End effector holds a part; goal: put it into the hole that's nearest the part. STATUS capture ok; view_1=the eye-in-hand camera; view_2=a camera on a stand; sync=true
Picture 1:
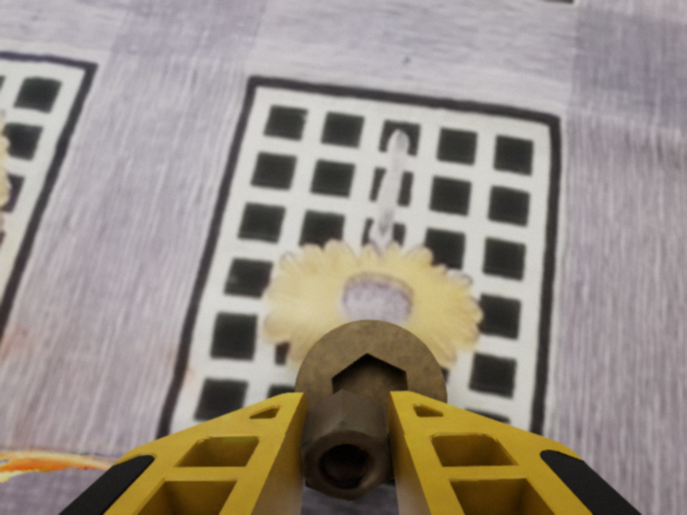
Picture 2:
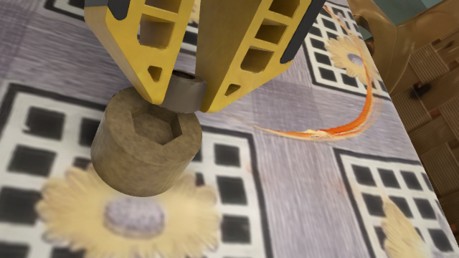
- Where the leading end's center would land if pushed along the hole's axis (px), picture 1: (345, 421)
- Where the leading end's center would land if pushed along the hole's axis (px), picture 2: (169, 112)
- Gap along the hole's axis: 5.1 mm
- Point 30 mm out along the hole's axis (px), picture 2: (186, 69)
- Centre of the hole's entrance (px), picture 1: (370, 397)
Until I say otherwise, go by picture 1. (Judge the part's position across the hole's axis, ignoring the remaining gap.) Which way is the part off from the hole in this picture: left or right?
left
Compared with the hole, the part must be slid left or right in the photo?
Right
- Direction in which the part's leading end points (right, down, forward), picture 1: [0.01, -0.26, 0.97]
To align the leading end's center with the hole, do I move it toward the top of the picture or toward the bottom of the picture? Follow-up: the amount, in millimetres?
5.9 mm up
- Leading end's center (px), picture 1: (345, 425)
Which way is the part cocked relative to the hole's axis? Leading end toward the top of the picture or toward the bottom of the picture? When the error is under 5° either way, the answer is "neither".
Up
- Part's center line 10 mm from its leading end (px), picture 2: (180, 81)
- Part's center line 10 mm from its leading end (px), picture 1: (345, 455)
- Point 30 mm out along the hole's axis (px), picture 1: (379, 413)
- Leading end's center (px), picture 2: (174, 104)
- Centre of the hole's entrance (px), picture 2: (157, 122)
